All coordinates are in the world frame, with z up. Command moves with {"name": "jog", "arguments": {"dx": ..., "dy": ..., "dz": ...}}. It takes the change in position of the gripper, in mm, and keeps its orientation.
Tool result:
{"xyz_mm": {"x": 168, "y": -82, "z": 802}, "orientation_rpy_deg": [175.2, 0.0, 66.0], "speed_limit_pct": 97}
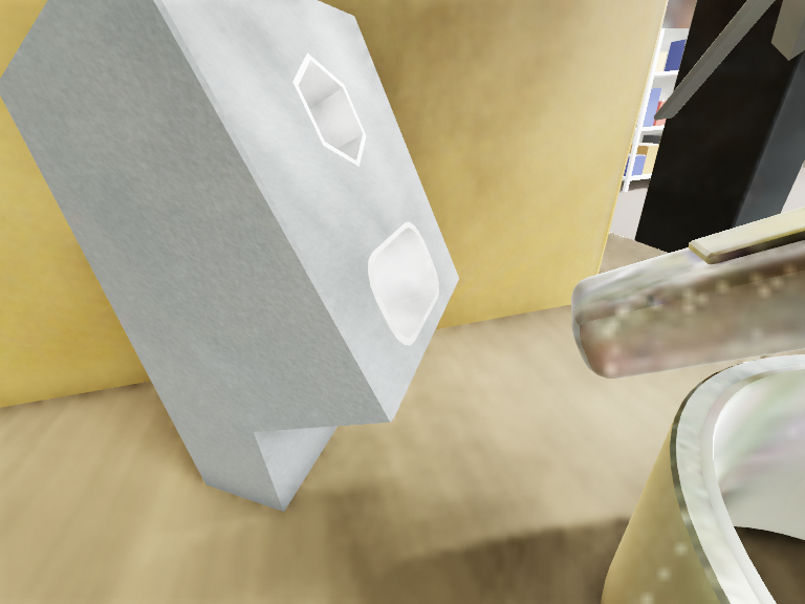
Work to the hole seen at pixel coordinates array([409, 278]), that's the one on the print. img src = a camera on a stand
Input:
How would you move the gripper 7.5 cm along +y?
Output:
{"name": "jog", "arguments": {"dx": 0, "dy": 75, "dz": 0}}
